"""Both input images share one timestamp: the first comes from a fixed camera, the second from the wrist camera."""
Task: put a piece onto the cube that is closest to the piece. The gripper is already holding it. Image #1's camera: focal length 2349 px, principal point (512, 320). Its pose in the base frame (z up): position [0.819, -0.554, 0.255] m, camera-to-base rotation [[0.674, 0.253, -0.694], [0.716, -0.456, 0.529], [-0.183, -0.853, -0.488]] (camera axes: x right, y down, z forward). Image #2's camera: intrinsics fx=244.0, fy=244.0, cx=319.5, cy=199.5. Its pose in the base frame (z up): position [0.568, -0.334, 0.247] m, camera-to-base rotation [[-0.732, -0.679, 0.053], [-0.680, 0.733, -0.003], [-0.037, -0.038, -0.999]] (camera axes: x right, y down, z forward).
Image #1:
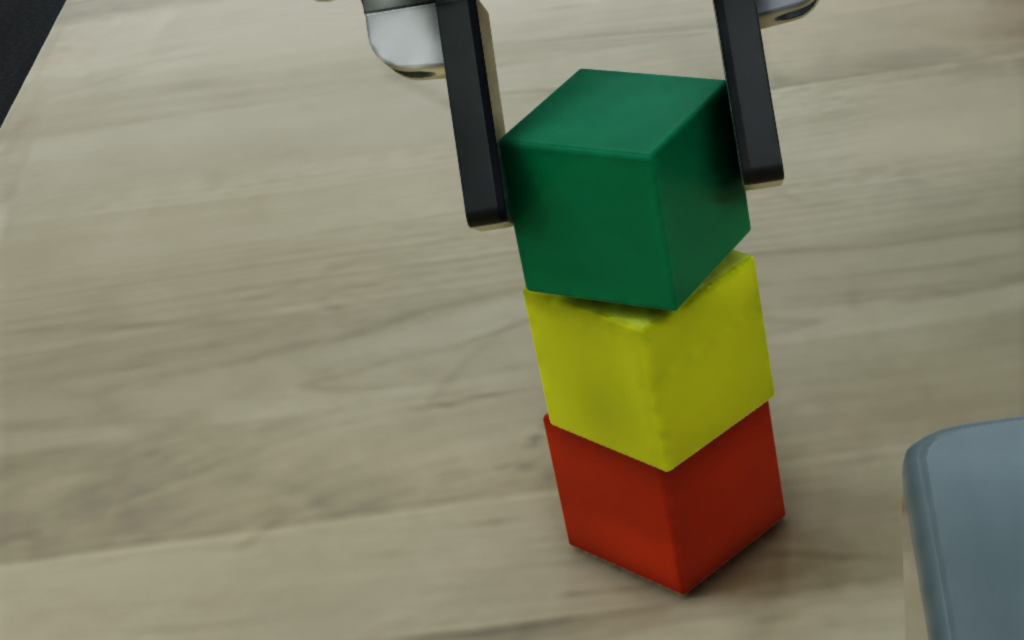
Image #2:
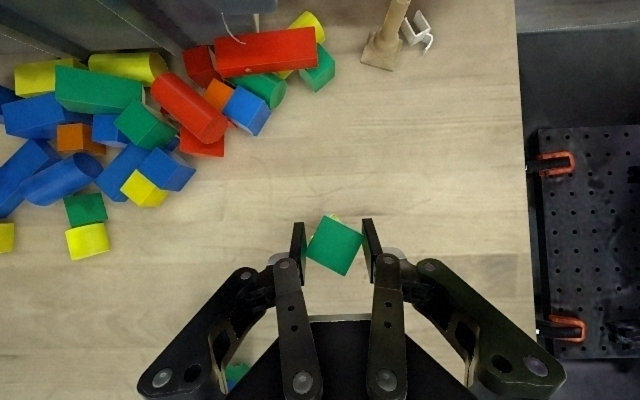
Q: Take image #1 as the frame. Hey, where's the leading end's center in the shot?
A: (639, 261)
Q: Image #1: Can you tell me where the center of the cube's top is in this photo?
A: (637, 270)
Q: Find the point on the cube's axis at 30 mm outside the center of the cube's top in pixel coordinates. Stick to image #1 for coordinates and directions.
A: (609, 116)
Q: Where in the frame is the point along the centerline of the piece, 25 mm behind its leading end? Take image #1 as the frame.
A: (617, 132)
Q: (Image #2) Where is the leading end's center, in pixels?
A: (333, 240)
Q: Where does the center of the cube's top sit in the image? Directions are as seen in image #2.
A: (334, 241)
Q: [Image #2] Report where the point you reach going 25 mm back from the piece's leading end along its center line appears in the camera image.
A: (334, 244)
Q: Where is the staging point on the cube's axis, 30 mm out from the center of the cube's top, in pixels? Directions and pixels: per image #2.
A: (336, 247)
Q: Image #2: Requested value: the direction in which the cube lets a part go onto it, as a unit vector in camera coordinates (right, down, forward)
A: [0.04, 0.04, 1.00]
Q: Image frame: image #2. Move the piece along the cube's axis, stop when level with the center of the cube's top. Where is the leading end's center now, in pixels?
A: (333, 239)
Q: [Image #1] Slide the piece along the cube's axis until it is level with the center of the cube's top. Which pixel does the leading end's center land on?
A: (642, 274)
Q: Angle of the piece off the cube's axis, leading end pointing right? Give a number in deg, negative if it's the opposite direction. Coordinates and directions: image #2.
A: 0.4
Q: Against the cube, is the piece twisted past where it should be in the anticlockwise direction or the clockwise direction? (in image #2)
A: anticlockwise
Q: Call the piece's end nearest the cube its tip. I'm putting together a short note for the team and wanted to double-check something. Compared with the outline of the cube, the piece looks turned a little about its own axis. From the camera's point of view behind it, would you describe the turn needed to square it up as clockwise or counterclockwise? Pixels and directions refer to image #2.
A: Clockwise
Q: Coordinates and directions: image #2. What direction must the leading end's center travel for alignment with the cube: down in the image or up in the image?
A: down
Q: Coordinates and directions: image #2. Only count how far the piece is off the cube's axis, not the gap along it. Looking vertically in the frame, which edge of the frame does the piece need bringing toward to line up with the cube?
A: The bottom edge
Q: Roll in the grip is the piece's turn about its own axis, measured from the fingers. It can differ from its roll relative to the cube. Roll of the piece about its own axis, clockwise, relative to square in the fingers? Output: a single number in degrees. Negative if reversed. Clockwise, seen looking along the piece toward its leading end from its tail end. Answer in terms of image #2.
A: 30.5
